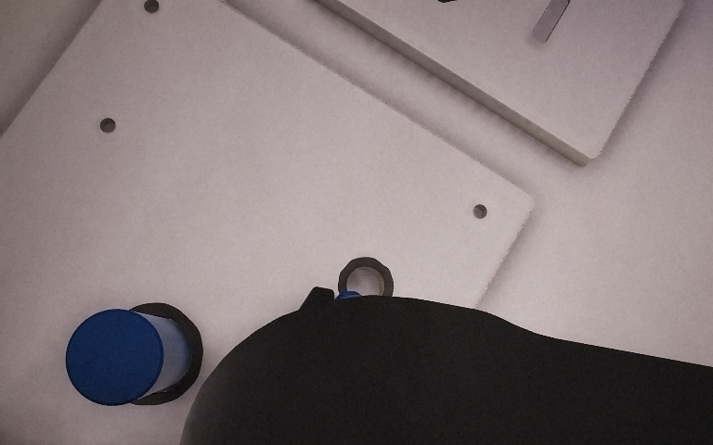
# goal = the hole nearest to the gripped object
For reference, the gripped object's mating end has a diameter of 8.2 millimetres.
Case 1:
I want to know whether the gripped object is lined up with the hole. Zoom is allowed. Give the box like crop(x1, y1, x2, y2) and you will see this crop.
crop(290, 250, 430, 390)
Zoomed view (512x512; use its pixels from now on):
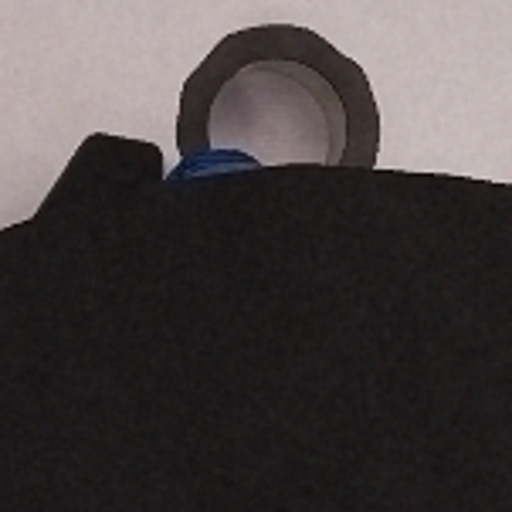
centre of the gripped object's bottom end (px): [218, 214]
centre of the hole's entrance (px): [279, 128]
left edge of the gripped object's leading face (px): [150, 213]
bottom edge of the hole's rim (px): [279, 200]
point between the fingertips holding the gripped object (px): [228, 233]
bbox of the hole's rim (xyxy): [207, 57, 349, 199]
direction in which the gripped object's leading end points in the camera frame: [-0.07, -0.06, 1.00]
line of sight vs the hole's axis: 8°
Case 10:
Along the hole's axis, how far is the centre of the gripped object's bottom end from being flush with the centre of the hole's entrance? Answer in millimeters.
Can't tell exactly when looking along the axis: probably 0 to 17 mm. A side view would settle it.
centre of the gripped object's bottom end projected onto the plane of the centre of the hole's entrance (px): [216, 215]
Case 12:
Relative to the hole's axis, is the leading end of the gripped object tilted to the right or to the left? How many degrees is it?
Unclear from this view: probably between 12° left and 32° right. A closer look or another angle would help.
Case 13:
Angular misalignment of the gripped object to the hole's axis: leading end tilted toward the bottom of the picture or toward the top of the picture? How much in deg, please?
Hard to tell from this view: somewhere between 37° up and 7° down. A closer look or another angle would help.
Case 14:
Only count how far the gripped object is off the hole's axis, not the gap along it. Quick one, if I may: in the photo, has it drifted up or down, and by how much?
Down, 5.4 mm
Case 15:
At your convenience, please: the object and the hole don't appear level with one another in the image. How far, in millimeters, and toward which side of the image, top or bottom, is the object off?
Toward the bottom, 5.4 mm
